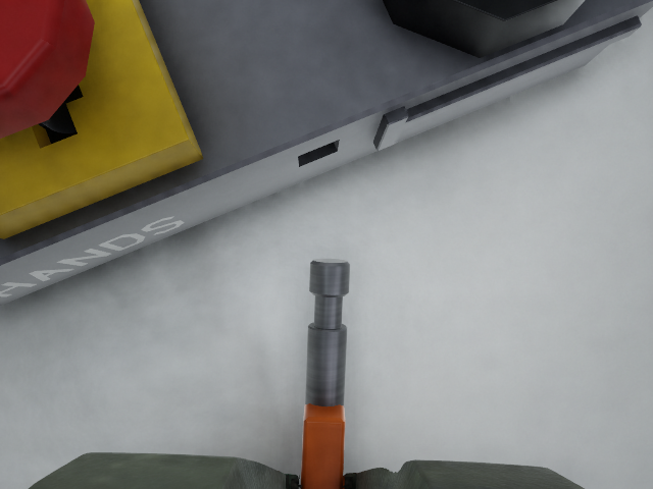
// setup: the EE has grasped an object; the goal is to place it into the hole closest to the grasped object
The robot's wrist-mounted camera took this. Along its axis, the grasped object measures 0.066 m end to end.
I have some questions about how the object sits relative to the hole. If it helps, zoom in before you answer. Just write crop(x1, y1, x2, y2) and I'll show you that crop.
crop(60, 70, 460, 470)
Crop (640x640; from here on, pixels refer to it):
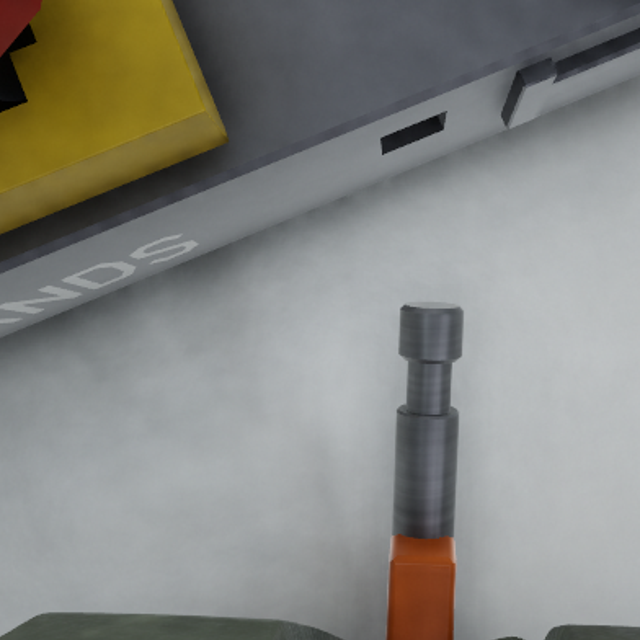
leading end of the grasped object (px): (432, 305)
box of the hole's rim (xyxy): [380, 110, 446, 154]
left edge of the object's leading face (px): (400, 303)
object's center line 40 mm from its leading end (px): (419, 613)
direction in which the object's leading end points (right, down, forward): [0.04, -0.99, -0.09]
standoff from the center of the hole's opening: 22.8 mm
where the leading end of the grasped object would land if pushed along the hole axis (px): (362, 138)
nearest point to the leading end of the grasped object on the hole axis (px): (479, 288)
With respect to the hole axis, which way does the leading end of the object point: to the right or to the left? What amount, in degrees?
right, 25 deg
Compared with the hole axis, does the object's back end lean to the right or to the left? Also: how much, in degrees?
left, 25 deg
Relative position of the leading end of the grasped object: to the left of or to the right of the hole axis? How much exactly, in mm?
left, 6.4 mm
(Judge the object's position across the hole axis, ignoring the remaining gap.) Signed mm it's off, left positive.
6.4 mm
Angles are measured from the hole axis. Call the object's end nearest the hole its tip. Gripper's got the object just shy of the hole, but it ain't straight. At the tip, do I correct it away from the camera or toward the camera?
Away
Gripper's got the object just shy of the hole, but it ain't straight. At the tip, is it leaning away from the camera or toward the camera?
Toward
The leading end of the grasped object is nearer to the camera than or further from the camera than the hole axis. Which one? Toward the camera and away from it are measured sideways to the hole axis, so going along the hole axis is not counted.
nearer
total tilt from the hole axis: 27 deg
